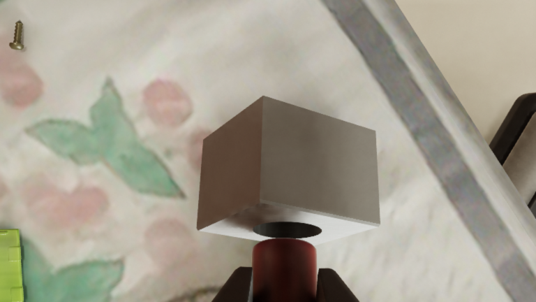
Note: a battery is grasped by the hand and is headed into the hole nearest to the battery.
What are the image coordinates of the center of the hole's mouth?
(287, 230)
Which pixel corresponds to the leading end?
(284, 242)
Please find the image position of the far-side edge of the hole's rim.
(286, 238)
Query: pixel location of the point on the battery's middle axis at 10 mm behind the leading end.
(283, 288)
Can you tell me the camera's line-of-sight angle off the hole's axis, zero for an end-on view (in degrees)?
76.0°
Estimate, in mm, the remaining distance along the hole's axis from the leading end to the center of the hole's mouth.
3 mm
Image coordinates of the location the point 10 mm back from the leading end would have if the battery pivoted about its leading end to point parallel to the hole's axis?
(283, 289)
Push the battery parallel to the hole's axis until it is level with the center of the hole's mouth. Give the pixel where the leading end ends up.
(284, 229)
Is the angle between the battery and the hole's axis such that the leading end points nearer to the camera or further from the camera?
Further
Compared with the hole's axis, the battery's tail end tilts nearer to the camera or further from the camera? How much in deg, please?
Nearer, 6.3°
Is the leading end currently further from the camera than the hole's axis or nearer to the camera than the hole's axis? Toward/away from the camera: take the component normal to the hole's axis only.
Nearer
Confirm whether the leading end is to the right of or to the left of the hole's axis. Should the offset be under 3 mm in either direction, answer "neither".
neither
